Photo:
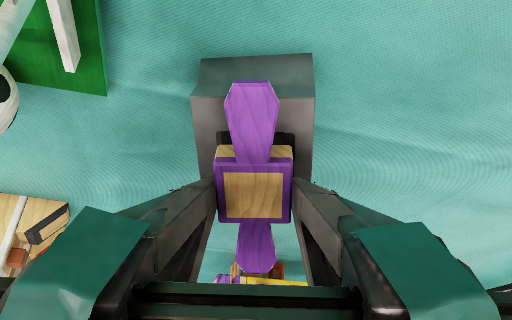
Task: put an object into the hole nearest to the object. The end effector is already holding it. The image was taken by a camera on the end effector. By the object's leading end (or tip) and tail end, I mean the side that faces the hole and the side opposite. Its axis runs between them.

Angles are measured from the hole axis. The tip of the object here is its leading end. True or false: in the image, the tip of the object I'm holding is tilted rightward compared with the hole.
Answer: False

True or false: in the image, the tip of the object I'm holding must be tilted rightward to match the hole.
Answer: True
